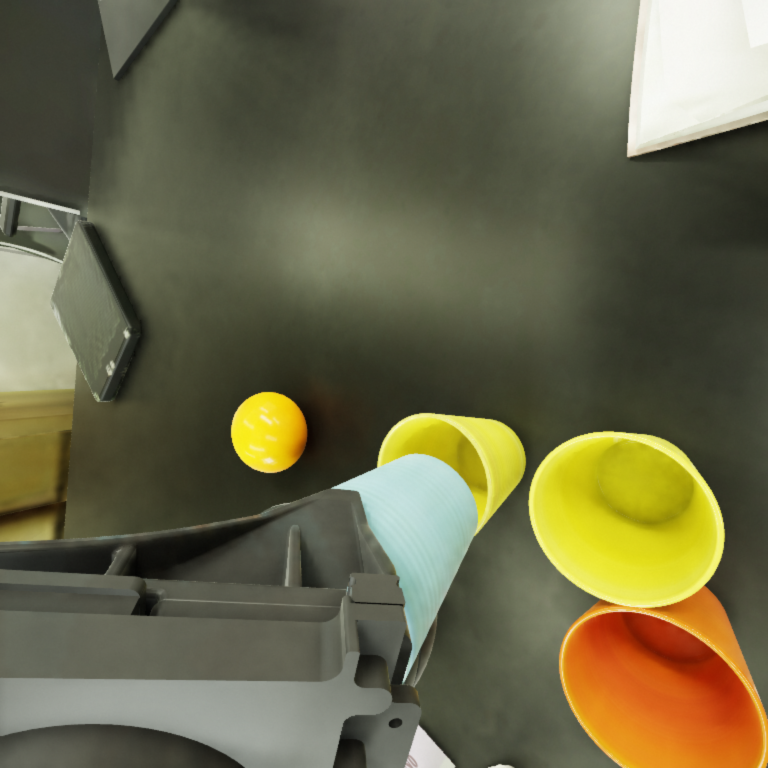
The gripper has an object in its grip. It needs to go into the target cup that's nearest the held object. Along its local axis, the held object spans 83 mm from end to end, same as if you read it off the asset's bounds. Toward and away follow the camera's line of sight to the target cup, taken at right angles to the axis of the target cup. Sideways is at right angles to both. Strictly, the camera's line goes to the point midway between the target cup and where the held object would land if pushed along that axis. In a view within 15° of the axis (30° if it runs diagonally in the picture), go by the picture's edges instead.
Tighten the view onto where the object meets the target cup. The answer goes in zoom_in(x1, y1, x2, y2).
zoom_in(340, 350, 620, 630)
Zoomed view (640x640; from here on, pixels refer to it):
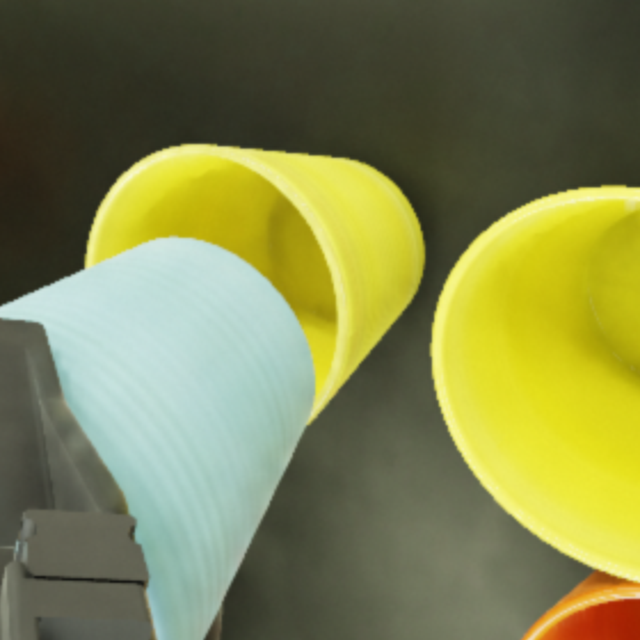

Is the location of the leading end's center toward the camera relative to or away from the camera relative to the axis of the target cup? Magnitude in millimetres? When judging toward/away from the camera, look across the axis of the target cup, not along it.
toward, 10.7 mm

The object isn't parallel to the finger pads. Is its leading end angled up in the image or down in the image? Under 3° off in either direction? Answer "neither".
up

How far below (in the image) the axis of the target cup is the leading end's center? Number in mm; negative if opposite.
10.7

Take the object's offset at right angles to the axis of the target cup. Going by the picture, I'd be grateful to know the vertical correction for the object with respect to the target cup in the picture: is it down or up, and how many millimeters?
Up, 10.7 mm

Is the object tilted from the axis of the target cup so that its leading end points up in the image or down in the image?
up

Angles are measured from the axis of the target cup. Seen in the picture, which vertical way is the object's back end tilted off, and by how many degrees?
Down, 12.9°

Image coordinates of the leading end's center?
(207, 345)

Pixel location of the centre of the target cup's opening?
(203, 297)

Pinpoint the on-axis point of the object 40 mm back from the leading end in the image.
(107, 442)

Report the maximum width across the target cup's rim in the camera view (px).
296 px

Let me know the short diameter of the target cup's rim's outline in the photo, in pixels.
234 px

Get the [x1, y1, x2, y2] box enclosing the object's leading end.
[109, 234, 318, 452]

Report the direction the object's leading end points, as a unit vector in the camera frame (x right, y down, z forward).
[0.58, -0.28, 0.77]

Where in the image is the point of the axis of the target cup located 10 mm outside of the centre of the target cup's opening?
(182, 305)

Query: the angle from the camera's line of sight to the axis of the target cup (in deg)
34.9°

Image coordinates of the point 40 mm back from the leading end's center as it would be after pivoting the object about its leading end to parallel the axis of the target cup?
(100, 395)

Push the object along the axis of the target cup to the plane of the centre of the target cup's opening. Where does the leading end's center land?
(254, 323)

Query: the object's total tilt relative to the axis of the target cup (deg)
14.2°
